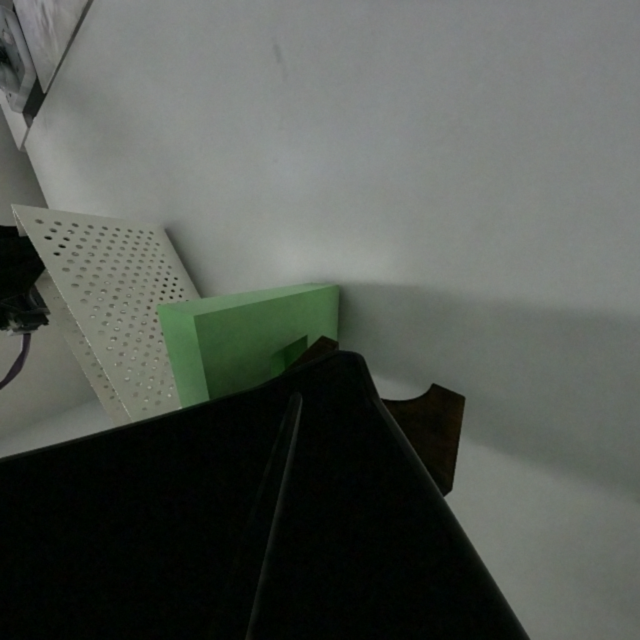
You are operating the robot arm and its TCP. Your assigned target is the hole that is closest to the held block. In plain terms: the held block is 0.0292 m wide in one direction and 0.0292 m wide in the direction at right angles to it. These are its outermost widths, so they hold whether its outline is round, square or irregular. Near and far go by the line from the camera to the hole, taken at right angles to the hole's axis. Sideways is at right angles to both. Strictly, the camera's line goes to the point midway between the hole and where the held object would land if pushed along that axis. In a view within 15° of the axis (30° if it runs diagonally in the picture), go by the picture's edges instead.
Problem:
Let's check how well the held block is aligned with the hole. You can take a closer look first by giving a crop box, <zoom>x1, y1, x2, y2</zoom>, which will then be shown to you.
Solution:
<zoom>190, 270, 530, 610</zoom>
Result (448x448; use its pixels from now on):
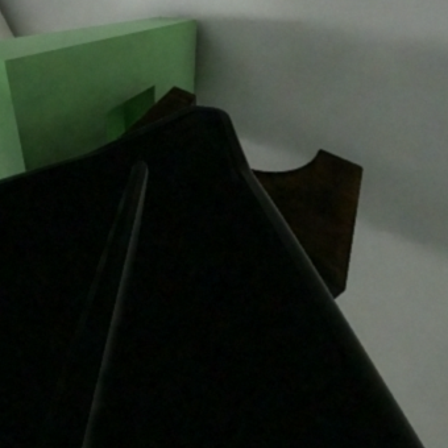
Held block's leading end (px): [153, 136]
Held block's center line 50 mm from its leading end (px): [296, 221]
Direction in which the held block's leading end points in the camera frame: [-0.80, -0.30, 0.52]
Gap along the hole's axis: 11 mm
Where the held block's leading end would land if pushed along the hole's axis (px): [130, 127]
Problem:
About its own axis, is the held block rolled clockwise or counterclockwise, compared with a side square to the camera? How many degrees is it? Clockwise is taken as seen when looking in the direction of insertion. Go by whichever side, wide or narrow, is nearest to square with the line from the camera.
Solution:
Clockwise, 28°
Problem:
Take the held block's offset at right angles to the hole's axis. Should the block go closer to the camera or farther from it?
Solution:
Farther
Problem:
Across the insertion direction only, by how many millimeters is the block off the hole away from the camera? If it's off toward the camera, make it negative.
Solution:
-4 mm
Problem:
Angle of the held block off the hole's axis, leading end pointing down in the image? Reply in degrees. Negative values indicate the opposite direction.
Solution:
-9
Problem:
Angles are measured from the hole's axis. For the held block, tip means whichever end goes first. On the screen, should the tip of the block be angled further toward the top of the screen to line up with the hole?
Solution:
No
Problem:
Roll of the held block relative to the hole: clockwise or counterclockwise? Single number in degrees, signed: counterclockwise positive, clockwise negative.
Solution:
18
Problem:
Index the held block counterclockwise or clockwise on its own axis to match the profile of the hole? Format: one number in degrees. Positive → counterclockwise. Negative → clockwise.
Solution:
-18
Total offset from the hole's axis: 4 mm
